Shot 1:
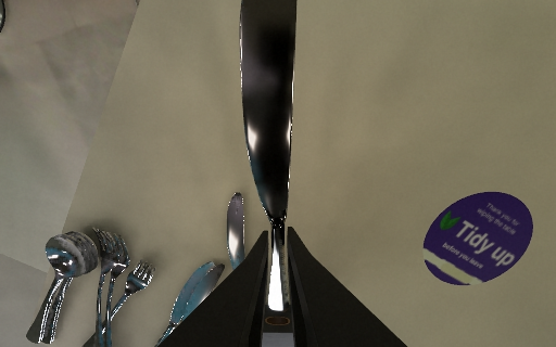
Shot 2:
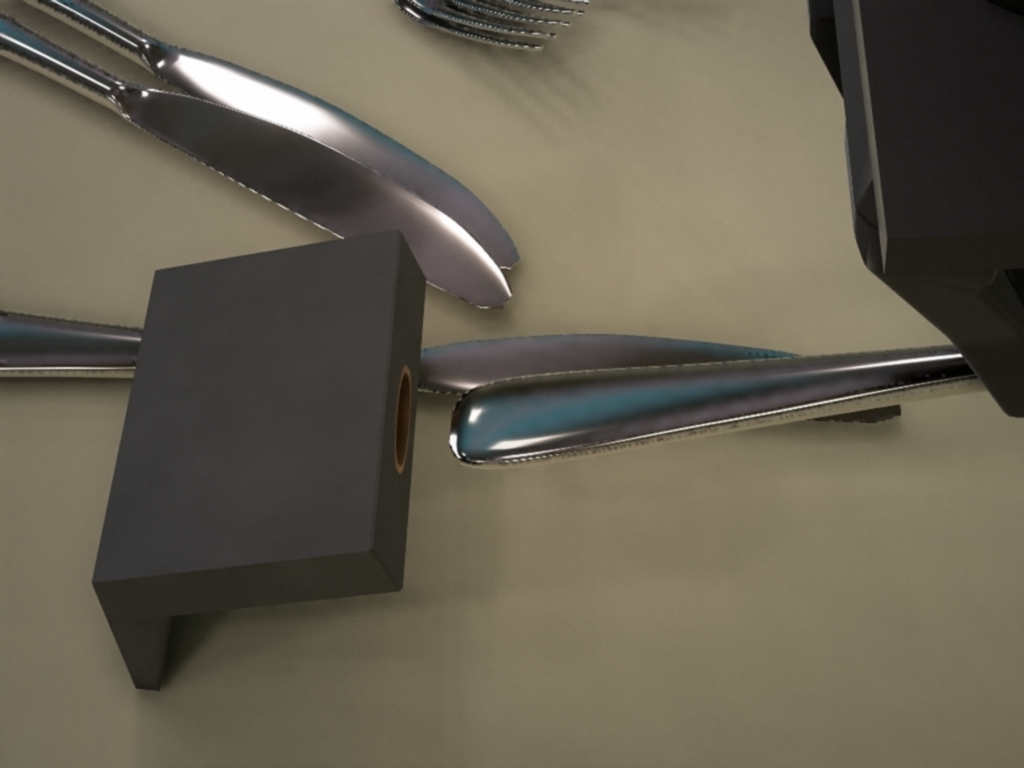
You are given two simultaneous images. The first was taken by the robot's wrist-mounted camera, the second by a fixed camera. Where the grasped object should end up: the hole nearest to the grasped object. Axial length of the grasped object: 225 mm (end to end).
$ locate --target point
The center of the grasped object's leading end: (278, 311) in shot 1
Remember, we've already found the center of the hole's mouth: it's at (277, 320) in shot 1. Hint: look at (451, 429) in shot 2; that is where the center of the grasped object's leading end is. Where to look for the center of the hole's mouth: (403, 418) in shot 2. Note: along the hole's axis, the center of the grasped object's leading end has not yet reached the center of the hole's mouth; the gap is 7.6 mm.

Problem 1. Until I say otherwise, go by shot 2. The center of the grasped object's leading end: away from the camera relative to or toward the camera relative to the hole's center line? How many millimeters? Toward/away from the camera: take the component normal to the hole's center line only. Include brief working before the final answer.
Shot 2: leading end at (451, 429), hole at (403, 418)
Shot 1: leading end at (278, 311), hole at (277, 320)
Let g be the gap along the axis, d the offset away from shot 2's camera, and s the offset downward in shot 2
s ≈ 3.0 mm
In shot 2 it looks 8.3 mm out along the axis: 0.95 g + 0.31 d = 8.3
In shot 1 it looks 6.6 mm out along the axis: 0.31 g + 0.82 d + 0.48 s = 6.6
Solving: g = 7.6 mm, d = 3.4 mm
=> away, 3.4 mm
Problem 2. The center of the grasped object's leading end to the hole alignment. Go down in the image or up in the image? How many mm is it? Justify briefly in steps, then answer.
Leading end at (451, 429), hole at (403, 418)
Gap along the axis ≈ 7.6 mm
Pushed straight in, it lands at (411, 434)
Its miss has a component of 17.1 px down in the image
Scale that way ≈ 5.64 px/mm
Offset = 17.1 / 5.64 = 3.0 mm
=> up, 3.0 mm
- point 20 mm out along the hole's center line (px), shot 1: (277, 311)
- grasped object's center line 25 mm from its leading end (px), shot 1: (278, 297)
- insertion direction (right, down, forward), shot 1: [0.02, 0.85, 0.53]
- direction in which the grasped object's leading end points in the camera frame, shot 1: [0.00, 0.85, 0.53]
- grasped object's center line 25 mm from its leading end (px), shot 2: (589, 412)
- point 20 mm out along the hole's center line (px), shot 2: (512, 403)
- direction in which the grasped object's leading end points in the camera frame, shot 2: [-0.96, 0.12, 0.25]
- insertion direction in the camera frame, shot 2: [-0.96, 0.13, 0.24]
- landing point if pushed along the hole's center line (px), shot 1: (278, 314)
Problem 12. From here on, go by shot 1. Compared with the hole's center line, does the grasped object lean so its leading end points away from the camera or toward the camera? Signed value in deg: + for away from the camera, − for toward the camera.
0
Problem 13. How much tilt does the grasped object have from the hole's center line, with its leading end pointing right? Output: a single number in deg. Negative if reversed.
-1
